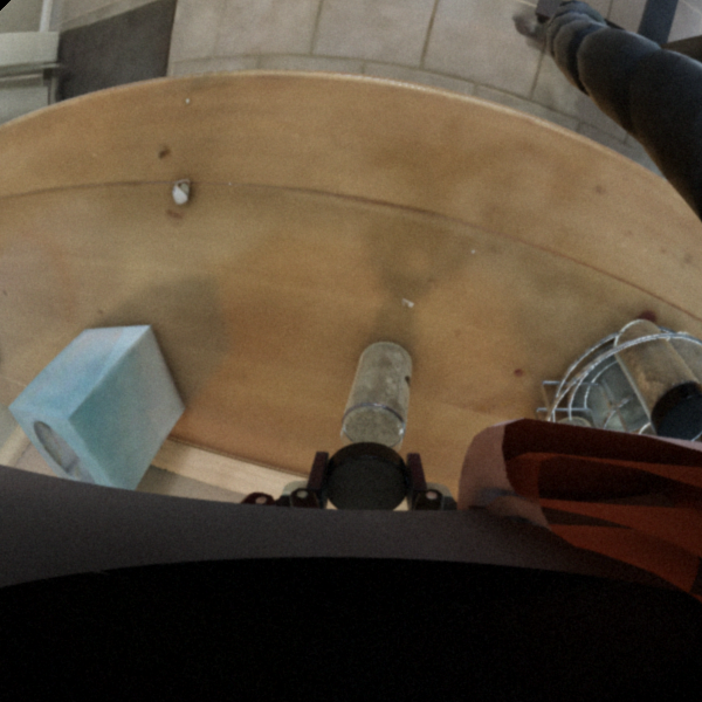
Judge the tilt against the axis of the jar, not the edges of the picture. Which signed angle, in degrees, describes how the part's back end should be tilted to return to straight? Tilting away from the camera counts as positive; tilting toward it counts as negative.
+13°

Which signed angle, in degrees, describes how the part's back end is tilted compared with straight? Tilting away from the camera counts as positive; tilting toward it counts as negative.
-13°

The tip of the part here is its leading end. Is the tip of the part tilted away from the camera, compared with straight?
Yes

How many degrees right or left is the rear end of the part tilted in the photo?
8° right.

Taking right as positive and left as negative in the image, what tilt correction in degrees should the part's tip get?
8°

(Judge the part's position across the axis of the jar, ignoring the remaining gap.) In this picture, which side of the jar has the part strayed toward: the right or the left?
It has strayed toward the right.

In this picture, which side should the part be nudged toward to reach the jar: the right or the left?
It should be nudged toward the left.

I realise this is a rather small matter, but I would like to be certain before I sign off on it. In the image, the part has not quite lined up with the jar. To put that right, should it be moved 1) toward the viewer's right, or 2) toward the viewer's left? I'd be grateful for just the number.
2

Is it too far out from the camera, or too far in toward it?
Too far in toward the camera, 13.1 mm.

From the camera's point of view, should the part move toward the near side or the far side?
Toward the far side.
